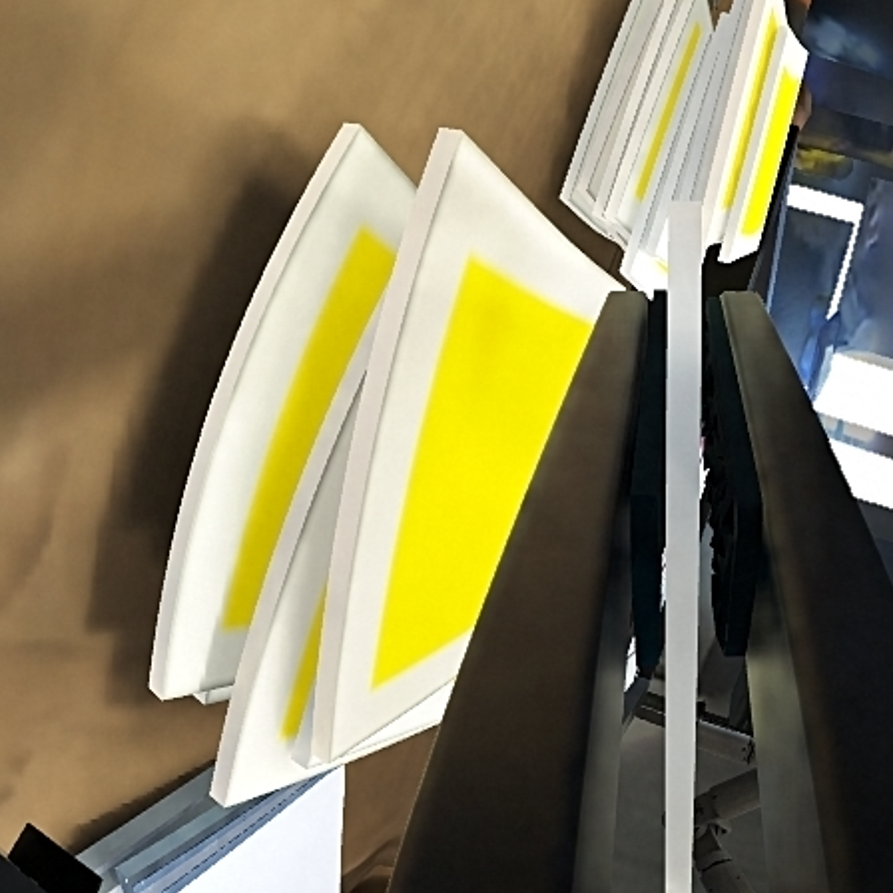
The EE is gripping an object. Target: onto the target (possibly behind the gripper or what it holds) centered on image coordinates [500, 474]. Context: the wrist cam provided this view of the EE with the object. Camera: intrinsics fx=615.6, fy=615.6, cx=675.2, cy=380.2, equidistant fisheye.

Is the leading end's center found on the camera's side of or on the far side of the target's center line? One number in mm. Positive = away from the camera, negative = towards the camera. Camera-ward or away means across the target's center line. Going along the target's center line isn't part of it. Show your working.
Leading end at [668, 533], target at [500, 474]
Gap along the axis ≈ 38.7 mm
Pushed straight on, it lands at [500, 471]
Its miss has a component of 1.8 px towards the camera
Scale that way ≈ 1.71 px/mm
Offset = 1.8 / 1.71 = 1.1 mm
Answer: -1.1
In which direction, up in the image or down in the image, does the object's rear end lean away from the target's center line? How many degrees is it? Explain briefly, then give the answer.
Leading end at [668, 533]
10 mm back along its center line: [718, 534]
If it were straight, that would be at [715, 549]
The difference has a component of 15.7 px up in the image
At about 4.92 px/mm, that's 15.7 / 4.92 = 3.2 mm
Its rear end leans asin(3.2 / 10) = 19° that way, so its leading end points down in the image
Answer: Up, 19 degrees
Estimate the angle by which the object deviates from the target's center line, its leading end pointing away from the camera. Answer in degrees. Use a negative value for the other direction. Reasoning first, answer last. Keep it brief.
If it were straight, the object would be seen about 85° from end-on
It's seen about 89° from end-on
Its rear end leans 89 - 85 = 4° away from the camera, so its leading end points towards the camera
Answer: -4
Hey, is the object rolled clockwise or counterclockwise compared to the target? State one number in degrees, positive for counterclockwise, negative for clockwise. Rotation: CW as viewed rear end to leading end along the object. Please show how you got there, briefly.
Across its leading end, its midline runs from [667, 770] to [671, 236]
Matched to the target, that would run from [667, 775] to [671, 238]
So it's rolled about 2° counterclockwise
Answer: +2
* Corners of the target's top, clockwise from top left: [461, 133], [631, 276], [529, 619], [319, 788]
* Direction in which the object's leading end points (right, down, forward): [-1.00, -0.01, 0.00]
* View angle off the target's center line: 68 degrees
